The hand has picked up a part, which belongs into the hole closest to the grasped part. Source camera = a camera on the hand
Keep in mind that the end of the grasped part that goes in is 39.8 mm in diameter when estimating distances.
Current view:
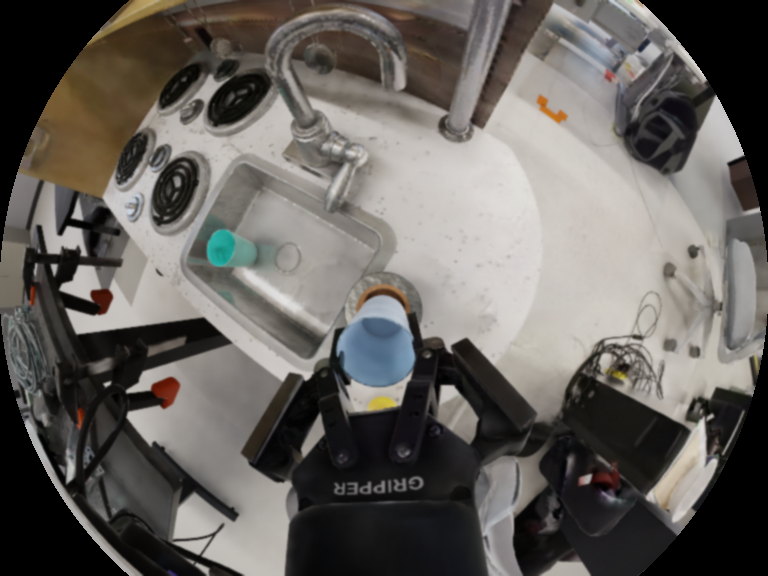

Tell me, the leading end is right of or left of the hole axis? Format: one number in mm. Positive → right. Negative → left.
0.8
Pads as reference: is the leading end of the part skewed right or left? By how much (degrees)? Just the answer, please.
0°
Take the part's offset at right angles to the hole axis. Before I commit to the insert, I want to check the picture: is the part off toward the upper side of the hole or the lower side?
It's off toward the lower side in the picture.
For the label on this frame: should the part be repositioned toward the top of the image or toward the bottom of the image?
Top
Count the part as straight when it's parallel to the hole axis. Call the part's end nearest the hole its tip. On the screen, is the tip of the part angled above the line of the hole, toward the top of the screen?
Yes
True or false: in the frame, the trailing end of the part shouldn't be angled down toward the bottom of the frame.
True
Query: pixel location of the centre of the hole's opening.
(383, 311)
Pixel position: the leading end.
(382, 317)
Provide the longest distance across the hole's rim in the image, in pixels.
45 px
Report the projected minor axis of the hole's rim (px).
45 px
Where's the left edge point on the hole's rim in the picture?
(360, 310)
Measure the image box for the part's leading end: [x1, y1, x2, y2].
[360, 294, 405, 337]
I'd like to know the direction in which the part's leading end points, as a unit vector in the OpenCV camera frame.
[0.05, -0.23, 0.97]
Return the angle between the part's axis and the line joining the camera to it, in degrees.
20°
